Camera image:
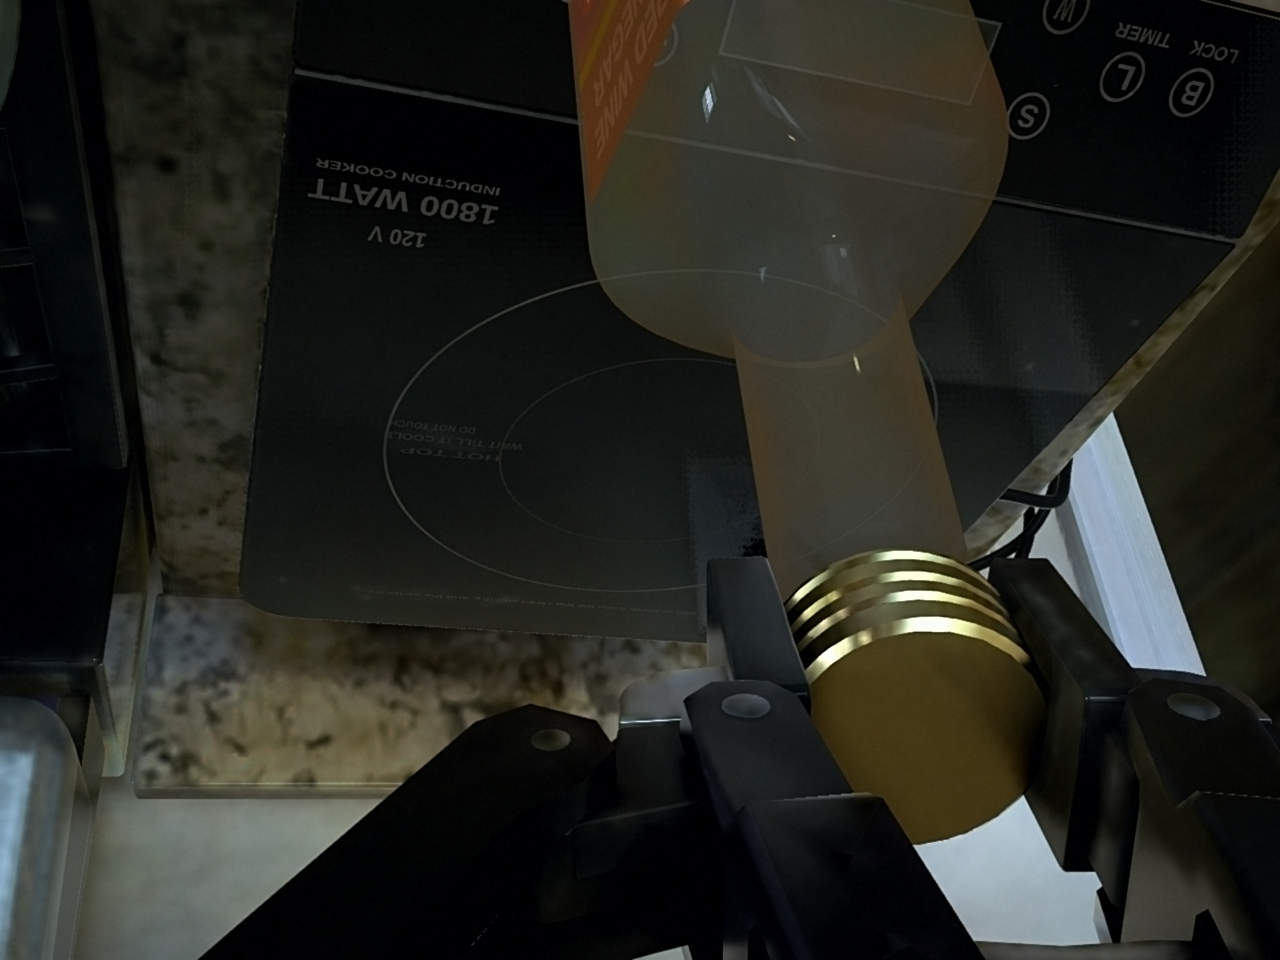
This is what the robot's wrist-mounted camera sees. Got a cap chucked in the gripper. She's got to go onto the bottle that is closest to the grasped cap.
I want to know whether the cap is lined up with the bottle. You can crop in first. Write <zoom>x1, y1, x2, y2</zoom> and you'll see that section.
<zoom>620, 440, 1050, 870</zoom>
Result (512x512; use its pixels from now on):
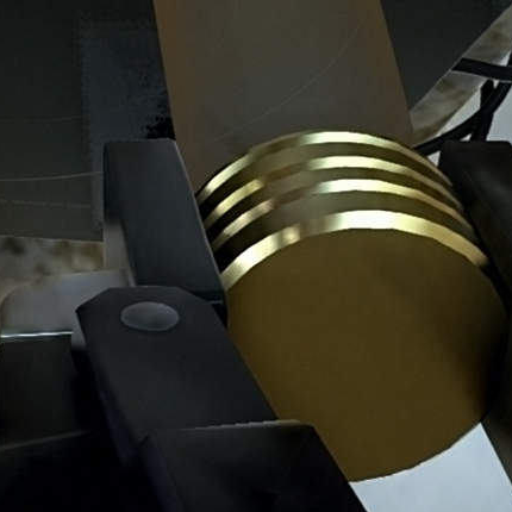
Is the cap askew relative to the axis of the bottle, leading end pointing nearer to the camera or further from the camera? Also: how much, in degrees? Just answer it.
31° further
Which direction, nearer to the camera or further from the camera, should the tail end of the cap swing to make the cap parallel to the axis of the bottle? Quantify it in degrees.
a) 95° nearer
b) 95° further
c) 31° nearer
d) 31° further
d
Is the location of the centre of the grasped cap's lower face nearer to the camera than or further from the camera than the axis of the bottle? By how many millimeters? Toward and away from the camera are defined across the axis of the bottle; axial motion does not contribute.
0 mm
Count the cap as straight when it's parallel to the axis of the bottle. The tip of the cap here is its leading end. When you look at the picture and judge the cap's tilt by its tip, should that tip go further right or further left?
The tip should go further right.
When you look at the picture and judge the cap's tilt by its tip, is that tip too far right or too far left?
The tip is too far left.
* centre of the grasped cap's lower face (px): (319, 260)
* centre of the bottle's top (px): (296, 155)
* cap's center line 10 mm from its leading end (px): (339, 318)
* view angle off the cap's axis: 35°
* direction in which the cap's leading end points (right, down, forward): [-0.02, -0.43, 0.90]
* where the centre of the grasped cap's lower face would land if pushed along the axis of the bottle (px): (297, 156)
